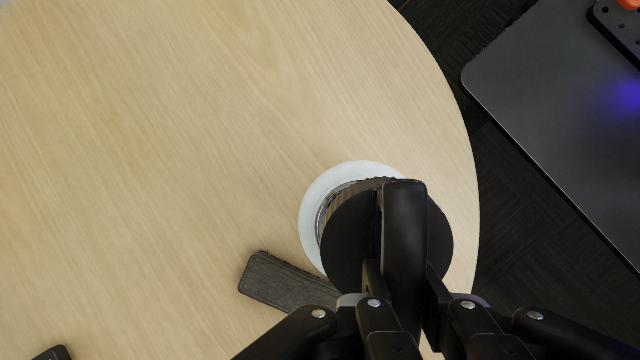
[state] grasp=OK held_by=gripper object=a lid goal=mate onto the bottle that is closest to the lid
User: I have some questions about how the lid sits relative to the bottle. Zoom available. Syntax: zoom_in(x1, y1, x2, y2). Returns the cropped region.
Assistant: zoom_in(270, 120, 510, 360)
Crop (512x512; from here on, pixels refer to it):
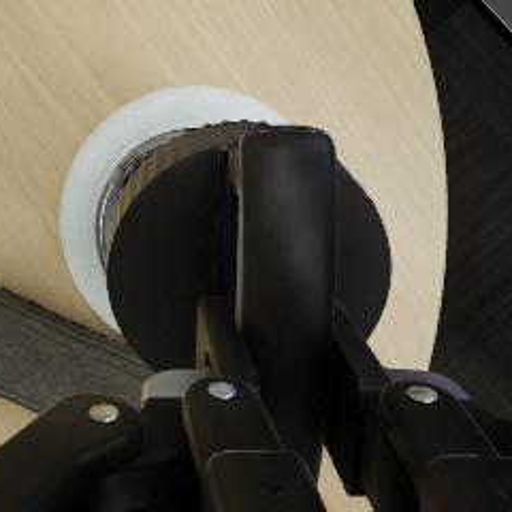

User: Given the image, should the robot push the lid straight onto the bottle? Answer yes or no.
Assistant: No. Tilt the lid's rear end 5° to the left and 18° toward the top of the picture, pivoting on its leading end. Move the lid 11 mm to the left and 1 mm toward the top of the picture. Then push it straight on.

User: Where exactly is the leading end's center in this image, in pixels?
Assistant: (236, 242)

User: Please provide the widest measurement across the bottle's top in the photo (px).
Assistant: 202

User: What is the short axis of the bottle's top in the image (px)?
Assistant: 197

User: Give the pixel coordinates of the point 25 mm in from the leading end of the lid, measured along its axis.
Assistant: (251, 286)

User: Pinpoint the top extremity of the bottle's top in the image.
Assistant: (195, 131)

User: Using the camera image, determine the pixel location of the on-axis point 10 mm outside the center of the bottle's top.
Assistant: (195, 235)

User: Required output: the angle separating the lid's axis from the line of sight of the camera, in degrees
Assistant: 25

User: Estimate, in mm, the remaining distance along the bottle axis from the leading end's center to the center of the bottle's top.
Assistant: Unclear from nearly end-on: probably 1 to 25 mm. A look from the side would settle it.

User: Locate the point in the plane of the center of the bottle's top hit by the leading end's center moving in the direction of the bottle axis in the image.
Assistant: (232, 236)
